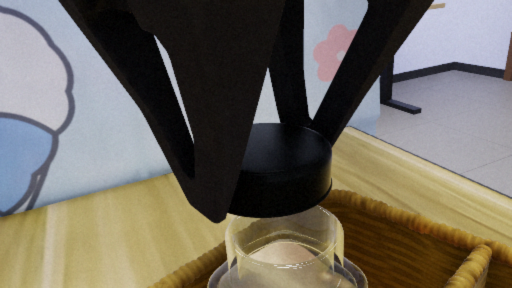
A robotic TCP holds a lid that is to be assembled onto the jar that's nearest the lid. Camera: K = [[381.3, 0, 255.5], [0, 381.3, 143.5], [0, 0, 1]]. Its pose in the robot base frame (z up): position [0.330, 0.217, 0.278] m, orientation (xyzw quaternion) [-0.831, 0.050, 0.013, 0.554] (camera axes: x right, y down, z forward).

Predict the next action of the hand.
Swing the lid's upper end 3° left, pivoting on its leading end. Shift the lid 4.7 mm right and 9.8 mm toward the camera. Then push it straight on.

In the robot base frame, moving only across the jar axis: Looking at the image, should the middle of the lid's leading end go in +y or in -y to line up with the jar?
-y

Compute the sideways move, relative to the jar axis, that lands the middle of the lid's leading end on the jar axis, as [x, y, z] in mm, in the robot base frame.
[3.9, -10.1, 0.0]

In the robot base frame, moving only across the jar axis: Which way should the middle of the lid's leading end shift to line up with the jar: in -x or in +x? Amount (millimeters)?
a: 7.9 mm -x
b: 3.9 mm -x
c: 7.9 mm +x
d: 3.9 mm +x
d

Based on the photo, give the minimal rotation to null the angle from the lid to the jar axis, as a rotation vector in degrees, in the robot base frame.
[0, -2, 0]

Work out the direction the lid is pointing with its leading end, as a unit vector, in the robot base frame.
[-0.04, 0.01, -1.00]

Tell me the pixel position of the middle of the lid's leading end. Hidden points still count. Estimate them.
(265, 181)

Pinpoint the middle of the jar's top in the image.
(282, 228)

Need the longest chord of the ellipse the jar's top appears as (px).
118

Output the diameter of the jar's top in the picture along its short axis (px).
71

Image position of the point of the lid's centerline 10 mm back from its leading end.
(264, 153)

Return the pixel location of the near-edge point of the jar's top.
(286, 268)

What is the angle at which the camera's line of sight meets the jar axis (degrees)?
55

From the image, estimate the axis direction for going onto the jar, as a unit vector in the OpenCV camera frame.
[0.08, 0.92, 0.39]

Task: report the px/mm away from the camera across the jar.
1.9

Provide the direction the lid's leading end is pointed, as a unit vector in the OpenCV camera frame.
[0.03, 0.92, 0.39]

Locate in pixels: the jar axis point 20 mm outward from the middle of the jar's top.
(279, 172)

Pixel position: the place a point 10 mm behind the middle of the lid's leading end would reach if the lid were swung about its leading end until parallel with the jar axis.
(263, 153)
